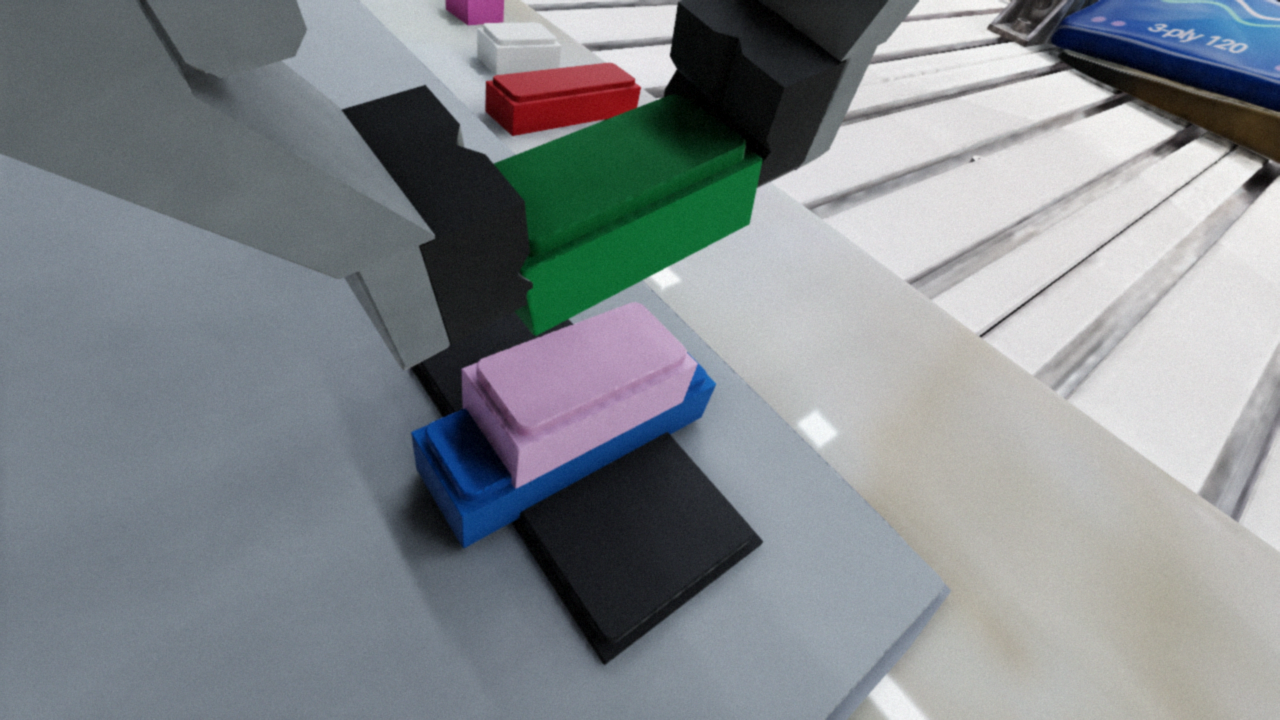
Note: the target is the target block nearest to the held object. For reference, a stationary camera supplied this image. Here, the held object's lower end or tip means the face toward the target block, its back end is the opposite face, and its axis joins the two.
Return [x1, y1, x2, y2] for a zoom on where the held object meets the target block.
[370, 100, 820, 550]
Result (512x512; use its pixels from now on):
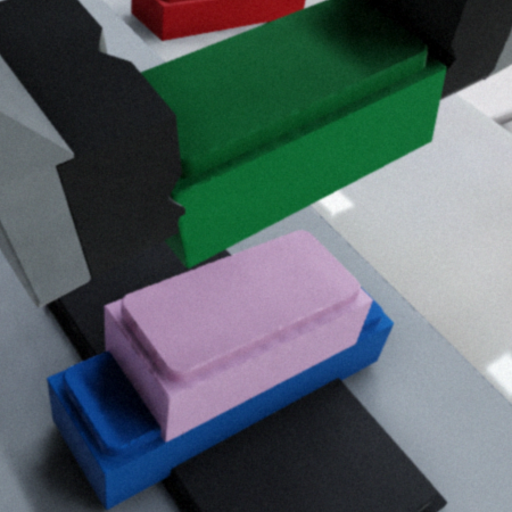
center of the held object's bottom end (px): x=276, y=158
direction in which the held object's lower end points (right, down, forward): [-0.01, 0.60, 0.80]

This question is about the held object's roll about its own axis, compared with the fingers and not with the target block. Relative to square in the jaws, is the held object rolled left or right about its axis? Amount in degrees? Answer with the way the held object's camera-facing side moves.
left, 1°
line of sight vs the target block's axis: 43°

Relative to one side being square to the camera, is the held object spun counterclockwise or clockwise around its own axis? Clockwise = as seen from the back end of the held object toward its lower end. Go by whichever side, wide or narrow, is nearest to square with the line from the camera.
counterclockwise

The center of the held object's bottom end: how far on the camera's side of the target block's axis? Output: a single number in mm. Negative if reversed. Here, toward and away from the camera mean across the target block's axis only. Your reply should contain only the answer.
-2

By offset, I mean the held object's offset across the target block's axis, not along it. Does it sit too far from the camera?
Yes.
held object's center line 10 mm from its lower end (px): x=274, y=80
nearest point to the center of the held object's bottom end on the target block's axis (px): x=272, y=170
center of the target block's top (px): x=248, y=292

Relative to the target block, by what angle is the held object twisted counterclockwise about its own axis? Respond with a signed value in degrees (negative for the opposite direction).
-1
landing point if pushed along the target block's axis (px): x=252, y=279

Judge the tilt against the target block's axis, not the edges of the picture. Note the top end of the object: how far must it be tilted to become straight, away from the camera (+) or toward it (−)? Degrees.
7°

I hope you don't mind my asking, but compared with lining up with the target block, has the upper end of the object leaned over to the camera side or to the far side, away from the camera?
Camera side
